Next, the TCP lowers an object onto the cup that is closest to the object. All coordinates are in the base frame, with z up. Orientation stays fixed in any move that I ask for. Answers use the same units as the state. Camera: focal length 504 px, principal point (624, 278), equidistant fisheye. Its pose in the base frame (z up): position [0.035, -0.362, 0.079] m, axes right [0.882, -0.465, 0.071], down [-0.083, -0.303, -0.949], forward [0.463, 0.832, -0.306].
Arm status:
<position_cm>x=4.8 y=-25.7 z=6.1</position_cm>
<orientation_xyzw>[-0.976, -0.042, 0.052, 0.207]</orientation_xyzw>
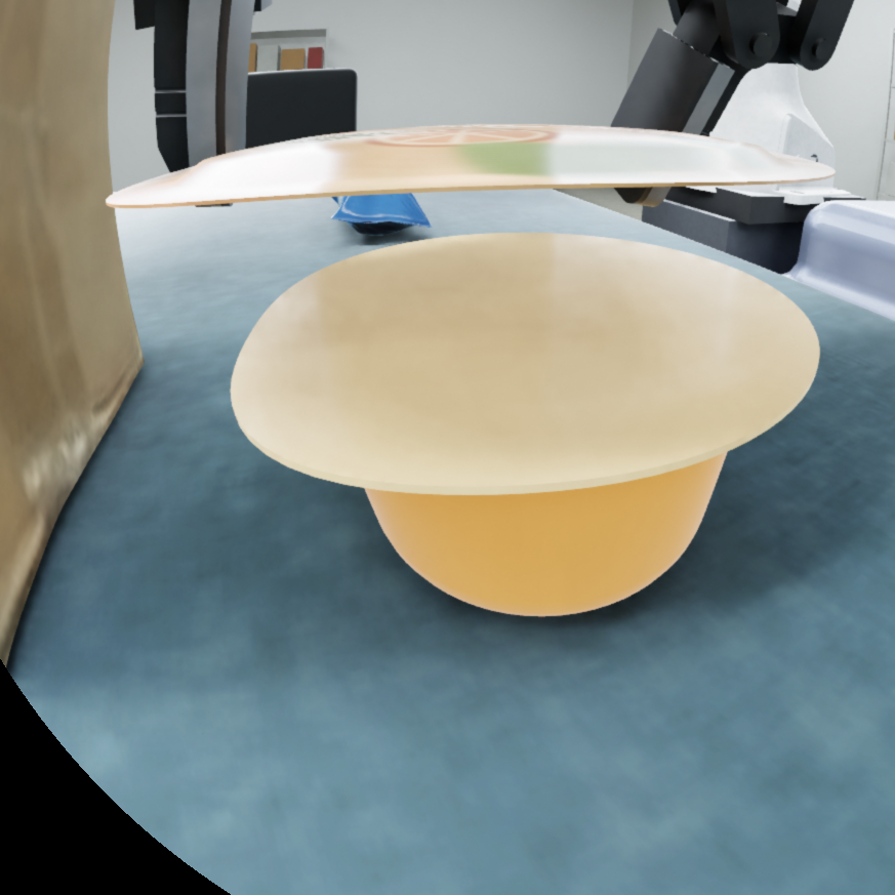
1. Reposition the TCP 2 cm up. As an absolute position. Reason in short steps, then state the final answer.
Now at x=4.8 y=-25.7 z=6.1
Move by x=0.0 y=0.0 z=2.0
x: 4.8 + 0.0 = 4.8
y: -25.7 + 0.0 = -25.7
z: 6.1 + 2.0 = 8.1
=> x=4.8 y=-25.7 z=8.1
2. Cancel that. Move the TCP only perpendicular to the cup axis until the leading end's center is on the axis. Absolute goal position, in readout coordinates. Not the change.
x=5.6 y=-25.4 z=6.1
